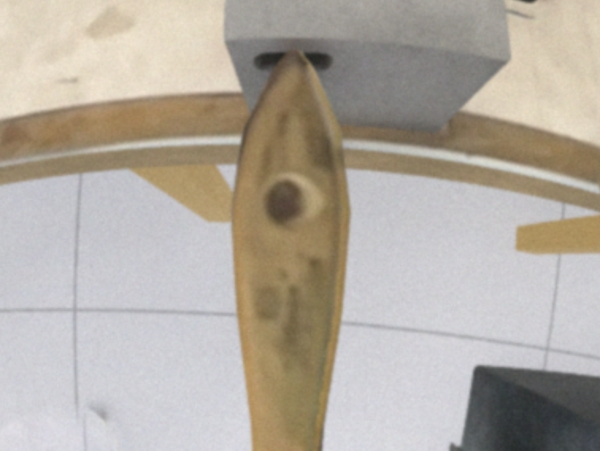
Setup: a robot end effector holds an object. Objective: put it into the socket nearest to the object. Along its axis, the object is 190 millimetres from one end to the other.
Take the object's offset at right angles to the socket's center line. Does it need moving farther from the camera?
Yes.
